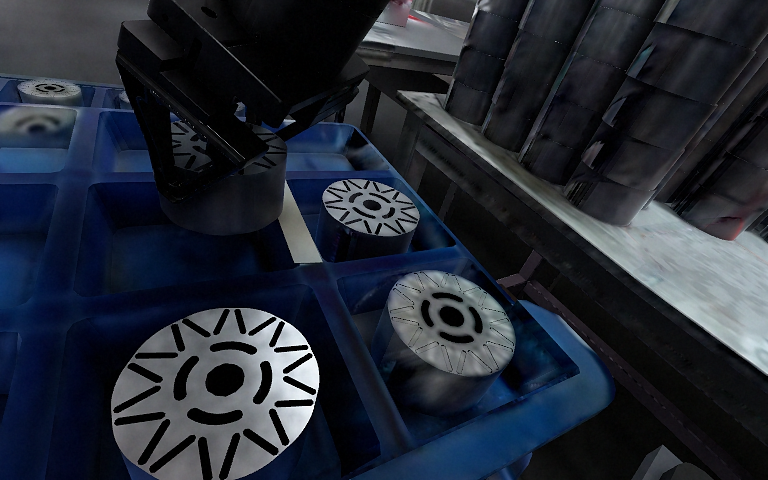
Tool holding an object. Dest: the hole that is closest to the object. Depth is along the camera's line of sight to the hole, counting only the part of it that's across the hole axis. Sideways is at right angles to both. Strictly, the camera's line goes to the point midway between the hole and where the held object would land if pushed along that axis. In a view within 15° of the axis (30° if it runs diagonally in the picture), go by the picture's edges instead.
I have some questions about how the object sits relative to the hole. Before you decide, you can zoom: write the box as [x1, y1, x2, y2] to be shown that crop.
[0, 0, 420, 420]
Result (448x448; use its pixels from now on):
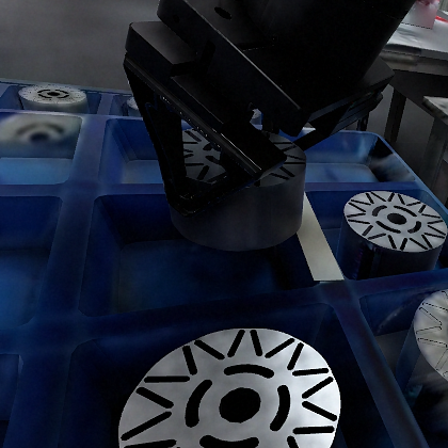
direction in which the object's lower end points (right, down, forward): [-0.23, 0.77, 0.60]
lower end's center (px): (240, 213)
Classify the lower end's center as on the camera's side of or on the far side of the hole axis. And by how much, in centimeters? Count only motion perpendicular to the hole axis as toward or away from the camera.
1.96 cm to the far side
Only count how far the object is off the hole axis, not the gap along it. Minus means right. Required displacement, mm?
19.7 mm
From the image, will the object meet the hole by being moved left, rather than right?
Yes
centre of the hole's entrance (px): (205, 239)
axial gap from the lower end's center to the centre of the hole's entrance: 0.48 cm
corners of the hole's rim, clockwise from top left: (94, 194), (280, 191), (321, 285), (75, 320)
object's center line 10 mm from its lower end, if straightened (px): (240, 199)
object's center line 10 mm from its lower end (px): (240, 199)
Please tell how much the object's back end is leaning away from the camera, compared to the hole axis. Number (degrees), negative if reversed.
-0.2
